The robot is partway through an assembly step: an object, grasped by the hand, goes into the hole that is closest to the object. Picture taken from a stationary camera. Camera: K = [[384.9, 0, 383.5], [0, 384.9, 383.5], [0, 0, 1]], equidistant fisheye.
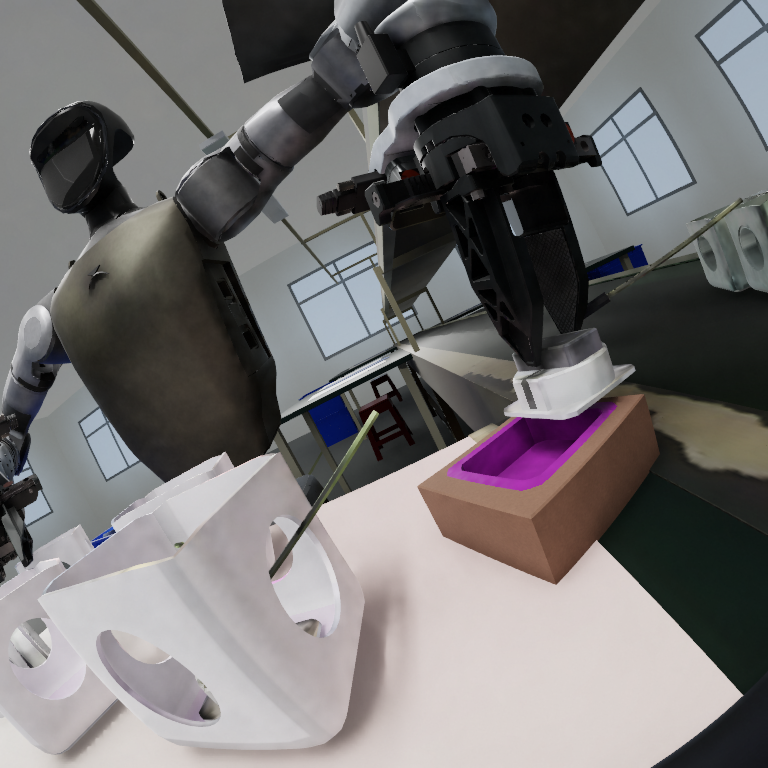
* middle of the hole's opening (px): (530, 440)
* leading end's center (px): (570, 395)
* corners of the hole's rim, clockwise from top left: (454, 469), (529, 412), (607, 407), (532, 482)
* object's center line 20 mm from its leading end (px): (556, 353)
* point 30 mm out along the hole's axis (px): (504, 376)
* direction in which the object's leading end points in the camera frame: [0.40, 0.91, 0.10]
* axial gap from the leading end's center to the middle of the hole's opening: 6 mm
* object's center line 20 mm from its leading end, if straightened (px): (554, 354)
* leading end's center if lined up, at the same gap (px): (525, 427)
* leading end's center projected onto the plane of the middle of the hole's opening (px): (575, 407)
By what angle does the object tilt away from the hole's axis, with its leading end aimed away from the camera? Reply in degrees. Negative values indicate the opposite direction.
-1
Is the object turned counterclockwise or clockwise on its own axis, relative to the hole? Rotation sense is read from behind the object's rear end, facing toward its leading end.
clockwise
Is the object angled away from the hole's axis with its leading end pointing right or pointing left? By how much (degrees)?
3° left
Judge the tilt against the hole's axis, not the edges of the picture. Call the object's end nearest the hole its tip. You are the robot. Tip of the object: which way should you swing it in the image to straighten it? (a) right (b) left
a
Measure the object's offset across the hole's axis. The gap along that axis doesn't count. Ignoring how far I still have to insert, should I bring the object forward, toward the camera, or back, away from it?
I should bring it forward.
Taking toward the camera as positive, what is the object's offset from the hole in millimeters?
-16 mm
